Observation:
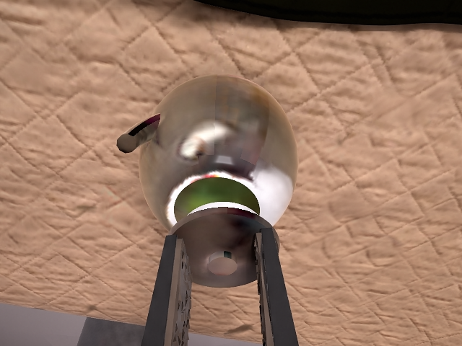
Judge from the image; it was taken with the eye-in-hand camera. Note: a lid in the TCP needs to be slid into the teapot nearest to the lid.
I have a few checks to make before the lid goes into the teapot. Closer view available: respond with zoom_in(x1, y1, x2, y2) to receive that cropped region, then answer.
zoom_in(170, 110, 370, 310)
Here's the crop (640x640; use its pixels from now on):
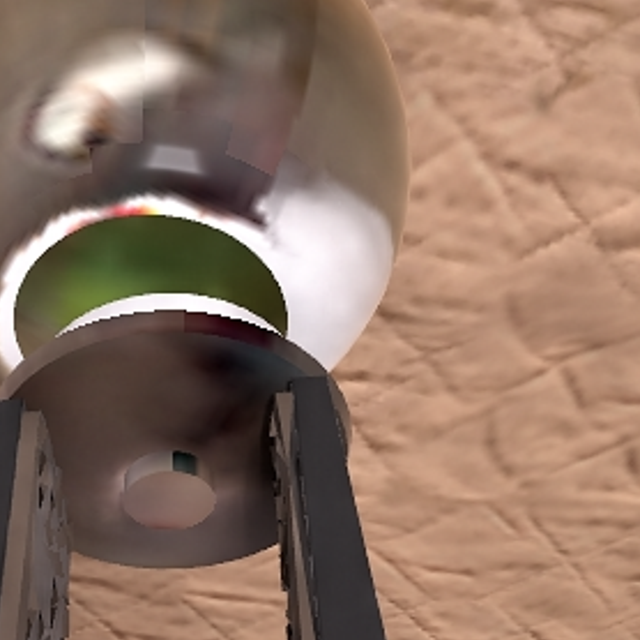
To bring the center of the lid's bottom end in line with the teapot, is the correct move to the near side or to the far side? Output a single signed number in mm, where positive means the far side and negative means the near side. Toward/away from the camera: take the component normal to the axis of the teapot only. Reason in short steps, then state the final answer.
Leading end at x=169, y=393, teapot at x=150, y=326
Gap along the axis ≈ 17.4 mm
Pushed straight in, it lands at x=171, y=308
Its miss has a component of 18.4 px to the near side
Scale that way ≈ 5.39 px/mm
Offset = 18.4 / 5.39 = 3.4 mm
Answer: 3.4
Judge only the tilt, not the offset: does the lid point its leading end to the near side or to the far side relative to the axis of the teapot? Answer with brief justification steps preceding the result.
If it were straight, the lid would be seen about 43° from end-on
It's seen about 47° from end-on
Its tail end leans 47 - 43 = 4° to the far side, so its leading end points to the near side
Answer: Near side
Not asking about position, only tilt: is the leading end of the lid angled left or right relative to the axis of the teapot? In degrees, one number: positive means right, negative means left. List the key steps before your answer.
Leading end at x=169, y=393
10 mm back along its center line: x=169, y=452
If it were straight, that would be at x=168, y=449
The difference has a component of 1.6 px right
At about 8.03 px/mm, that's 1.6 / 8.03 = 0.2 mm
Its tail end leans asin(0.2 / 10) = 1° that way, so its leading end points left
Answer: -1
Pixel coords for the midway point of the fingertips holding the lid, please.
x=168, y=467
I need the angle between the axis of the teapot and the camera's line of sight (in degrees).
40°
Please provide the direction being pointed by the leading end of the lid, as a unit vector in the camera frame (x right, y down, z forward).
[-0.02, -0.61, 0.79]
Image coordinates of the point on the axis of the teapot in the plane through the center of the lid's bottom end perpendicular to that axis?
x=147, y=411
